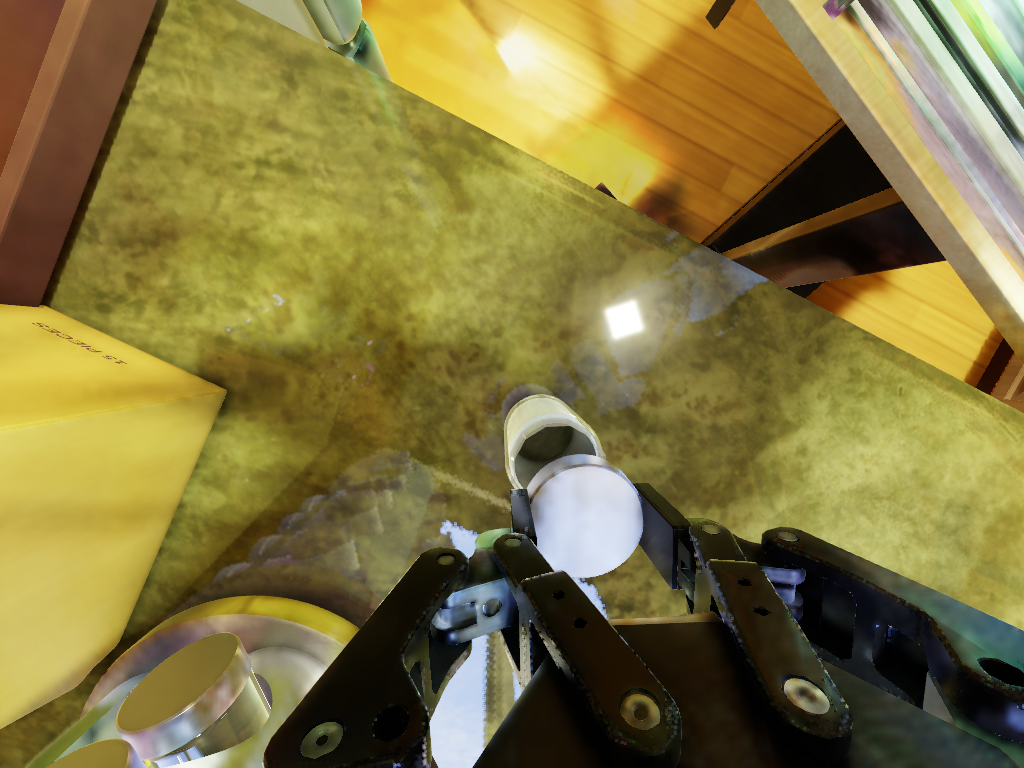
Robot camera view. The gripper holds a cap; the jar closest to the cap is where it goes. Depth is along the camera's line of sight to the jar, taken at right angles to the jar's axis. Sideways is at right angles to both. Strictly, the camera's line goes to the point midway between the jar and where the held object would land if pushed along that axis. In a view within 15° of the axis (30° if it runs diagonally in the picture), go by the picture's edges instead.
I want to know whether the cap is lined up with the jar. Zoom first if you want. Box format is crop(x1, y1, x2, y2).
crop(400, 330, 710, 640)
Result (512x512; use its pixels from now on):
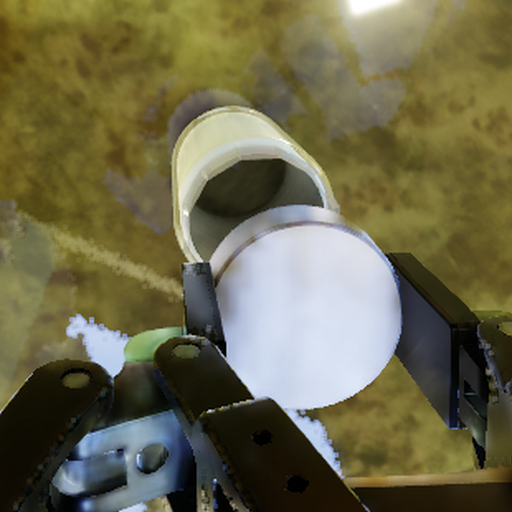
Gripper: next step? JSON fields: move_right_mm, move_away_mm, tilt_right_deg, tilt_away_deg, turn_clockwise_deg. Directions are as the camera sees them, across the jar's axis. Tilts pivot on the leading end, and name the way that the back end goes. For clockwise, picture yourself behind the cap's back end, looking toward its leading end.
{"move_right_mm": -0.1, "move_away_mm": -17.0, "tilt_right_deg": 0, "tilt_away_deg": 0, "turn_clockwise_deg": 0}
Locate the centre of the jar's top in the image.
(262, 230)
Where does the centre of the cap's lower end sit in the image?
(295, 294)
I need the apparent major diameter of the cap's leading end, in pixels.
189 px
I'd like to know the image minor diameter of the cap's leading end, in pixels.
176 px
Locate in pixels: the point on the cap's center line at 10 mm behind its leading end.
(303, 312)
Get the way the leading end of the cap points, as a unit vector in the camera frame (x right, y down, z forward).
[-0.03, -0.09, 1.00]
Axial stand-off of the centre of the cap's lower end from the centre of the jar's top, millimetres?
3 mm
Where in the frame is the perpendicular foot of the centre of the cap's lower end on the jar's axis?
(263, 233)
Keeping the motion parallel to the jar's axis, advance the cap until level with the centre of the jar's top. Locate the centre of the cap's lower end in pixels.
(292, 290)
